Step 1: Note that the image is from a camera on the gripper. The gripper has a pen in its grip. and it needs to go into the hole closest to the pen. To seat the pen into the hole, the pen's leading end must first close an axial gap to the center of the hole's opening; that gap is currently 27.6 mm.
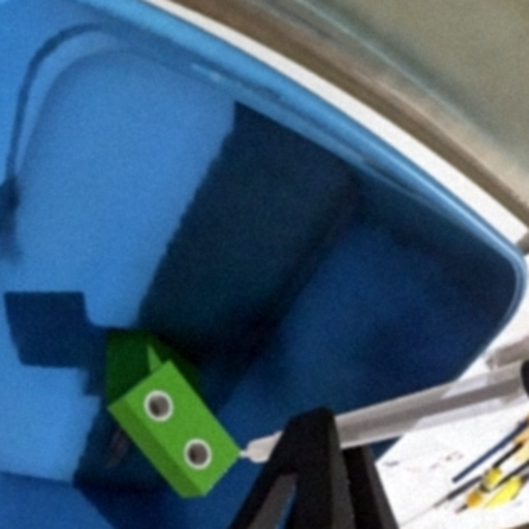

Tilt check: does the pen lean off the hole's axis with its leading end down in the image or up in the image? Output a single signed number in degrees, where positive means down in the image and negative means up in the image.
0
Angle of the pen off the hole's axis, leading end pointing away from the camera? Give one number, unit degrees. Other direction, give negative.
1
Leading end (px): [241, 454]
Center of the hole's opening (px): [197, 453]
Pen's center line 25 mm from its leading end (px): [287, 444]
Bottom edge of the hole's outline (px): [200, 465]
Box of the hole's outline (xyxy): [187, 442, 208, 465]
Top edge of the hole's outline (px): [194, 442]
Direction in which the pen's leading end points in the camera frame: [-0.63, 0.29, 0.72]
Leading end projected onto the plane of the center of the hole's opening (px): [202, 463]
